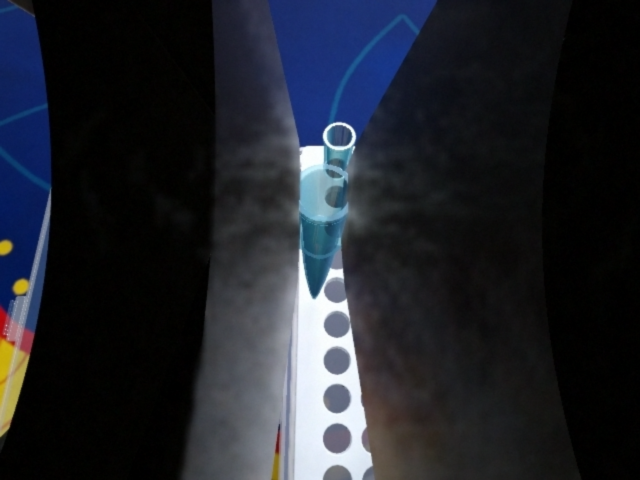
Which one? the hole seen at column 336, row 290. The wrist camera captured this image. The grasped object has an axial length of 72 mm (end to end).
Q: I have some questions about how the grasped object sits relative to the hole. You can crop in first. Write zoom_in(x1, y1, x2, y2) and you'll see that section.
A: zoom_in(260, 240, 370, 350)
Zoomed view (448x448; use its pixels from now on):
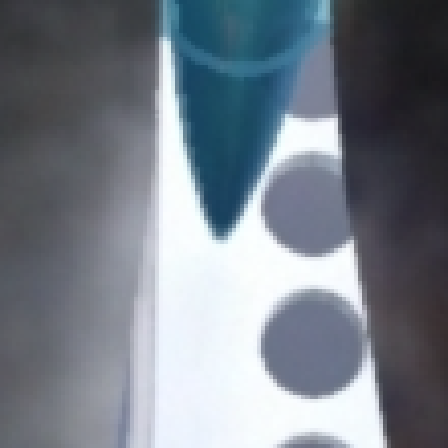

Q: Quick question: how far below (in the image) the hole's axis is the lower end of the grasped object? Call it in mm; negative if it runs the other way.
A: 2.8

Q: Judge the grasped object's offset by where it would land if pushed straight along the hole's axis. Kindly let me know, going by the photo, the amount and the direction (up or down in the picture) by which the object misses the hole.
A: Down, 2.8 mm

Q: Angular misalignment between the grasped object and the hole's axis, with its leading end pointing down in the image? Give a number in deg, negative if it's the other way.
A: 0

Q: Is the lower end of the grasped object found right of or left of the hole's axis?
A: Left

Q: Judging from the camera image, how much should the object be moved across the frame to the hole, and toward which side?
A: 6.9 mm toward the right
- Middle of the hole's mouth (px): (312, 204)
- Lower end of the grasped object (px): (220, 232)
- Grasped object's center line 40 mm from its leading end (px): (236, 66)
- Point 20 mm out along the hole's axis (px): (327, 132)

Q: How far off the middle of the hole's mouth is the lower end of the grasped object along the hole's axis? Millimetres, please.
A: Unclear from nearly end-on: roughly 0 to 11 mm. A side view would settle it.
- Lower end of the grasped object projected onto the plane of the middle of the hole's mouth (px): (220, 240)
